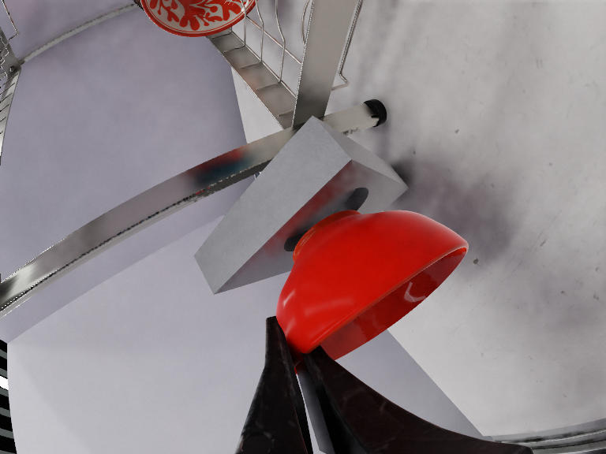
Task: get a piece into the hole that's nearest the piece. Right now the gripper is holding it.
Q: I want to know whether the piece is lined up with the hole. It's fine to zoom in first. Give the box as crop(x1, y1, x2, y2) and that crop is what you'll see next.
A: crop(210, 140, 440, 370)
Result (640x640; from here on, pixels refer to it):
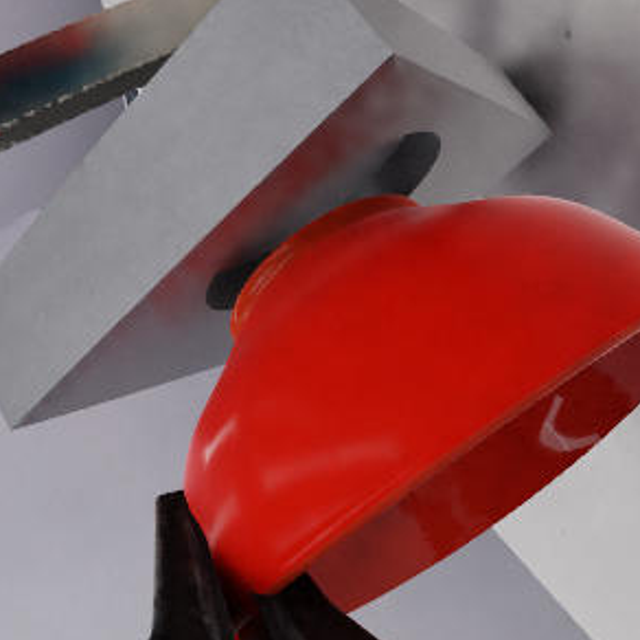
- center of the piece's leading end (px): (329, 277)
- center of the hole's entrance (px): (327, 226)
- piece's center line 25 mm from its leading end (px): (394, 367)
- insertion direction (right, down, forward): [-0.54, -0.79, 0.28]
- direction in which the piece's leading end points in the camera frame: [-0.48, -0.70, 0.53]
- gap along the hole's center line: 9.4 mm
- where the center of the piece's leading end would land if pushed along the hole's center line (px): (305, 243)
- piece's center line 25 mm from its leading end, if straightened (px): (396, 372)
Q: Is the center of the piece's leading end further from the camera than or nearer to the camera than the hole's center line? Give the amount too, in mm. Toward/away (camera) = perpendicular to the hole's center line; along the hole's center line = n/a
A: further, 0.6 mm
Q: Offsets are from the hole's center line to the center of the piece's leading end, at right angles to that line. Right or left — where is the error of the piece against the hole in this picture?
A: Left
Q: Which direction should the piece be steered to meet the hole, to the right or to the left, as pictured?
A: It should be steered to the right.
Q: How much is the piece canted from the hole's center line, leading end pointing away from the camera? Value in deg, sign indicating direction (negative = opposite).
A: 15.5
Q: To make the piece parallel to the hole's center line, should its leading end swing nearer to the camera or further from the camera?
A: nearer
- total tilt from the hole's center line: 15.5°
